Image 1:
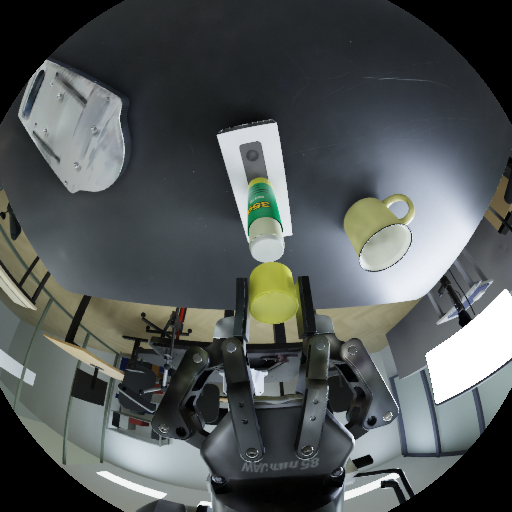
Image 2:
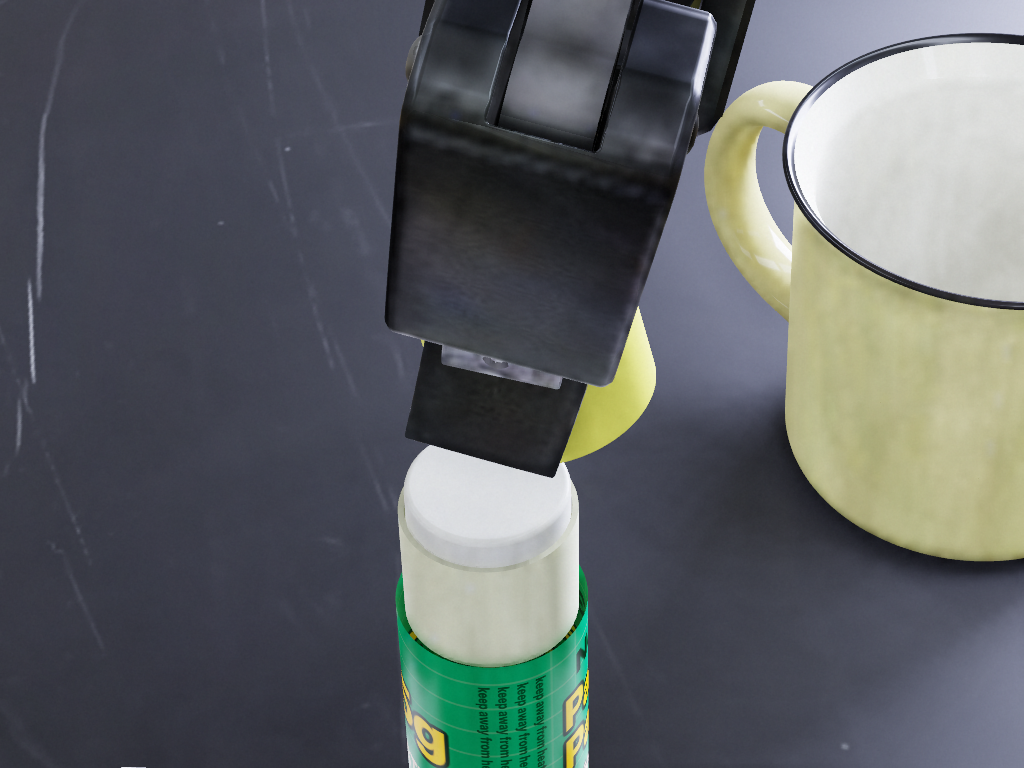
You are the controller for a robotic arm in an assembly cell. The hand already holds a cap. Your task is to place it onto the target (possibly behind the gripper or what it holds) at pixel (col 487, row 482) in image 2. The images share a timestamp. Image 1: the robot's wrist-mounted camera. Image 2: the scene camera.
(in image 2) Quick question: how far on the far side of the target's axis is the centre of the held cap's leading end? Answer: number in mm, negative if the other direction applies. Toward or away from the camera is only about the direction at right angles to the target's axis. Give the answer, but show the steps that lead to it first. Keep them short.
Image 2: leading end at x=551, y=392, target at x=487, y=482
Image 1: leading end at x=271, y=279, target at x=267, y=251
Let g be the gap along the axis, d the offset away from image 2's camera, and s the offset to the right in image 2
s ≈ 9.8 mm
In image 2 it looks 12.4 mm out along the axis: 0.71 g + 0.71 d - 0.01 s = 12.4
In image 1 it looks 0.3 mm across the axis (right is positive): 0.99 d + 0.14 s = 0.3
Solving: g = 18.7 mm, d = -1.1 mm
Answer: -1.1
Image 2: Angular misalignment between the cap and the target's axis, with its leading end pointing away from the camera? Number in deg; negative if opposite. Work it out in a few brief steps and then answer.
Leading end at x=551, y=392
10 mm back along its center line: x=535, y=340
If it were straight, that would be at x=551, y=340
The difference has a component of 1.5 px away from the camera
At about 4.78 px/mm, that's 1.5 / 4.78 = 0.3 mm
Its back end leans asin(0.3 / 10) = 2° that way, so its leading end points towards the camera
Answer: -2
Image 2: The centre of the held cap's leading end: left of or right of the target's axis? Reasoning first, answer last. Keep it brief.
Leading end at x=551, y=392, target at x=487, y=482
Gap along the axis ≈ 18.8 mm
Pushed straight on, it lands at x=553, y=485
Its miss has a component of 66.2 px right
Scale that way ≈ 6.77 px/mm
Offset = 66.2 / 6.77 = 9.8 mm
Answer: Right
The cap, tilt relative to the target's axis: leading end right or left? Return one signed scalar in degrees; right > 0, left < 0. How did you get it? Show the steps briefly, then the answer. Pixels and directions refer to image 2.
Leading end at x=551, y=392
10 mm back along its center line: x=535, y=340
If it were straight, that would be at x=551, y=340
The difference has a component of 15.6 px left
At about 7.17 px/mm, that's 15.6 / 7.17 = 2.2 mm
Its back end leans asin(2.2 / 10) = 13° that way, so its leading end points right
Answer: 13
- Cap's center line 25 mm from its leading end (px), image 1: x=273, y=304
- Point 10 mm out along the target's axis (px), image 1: x=268, y=261
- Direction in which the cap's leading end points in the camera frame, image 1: [0.00, -0.52, 0.85]
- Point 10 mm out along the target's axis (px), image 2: x=485, y=433
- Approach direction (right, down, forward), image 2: [0.02, 0.73, 0.68]
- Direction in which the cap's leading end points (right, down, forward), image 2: [0.24, 0.73, 0.64]
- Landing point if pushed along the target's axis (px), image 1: x=269, y=260
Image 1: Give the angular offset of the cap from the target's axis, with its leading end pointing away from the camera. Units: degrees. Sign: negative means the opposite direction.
13
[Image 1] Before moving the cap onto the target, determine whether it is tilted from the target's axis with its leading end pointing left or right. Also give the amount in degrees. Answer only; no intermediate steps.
0°
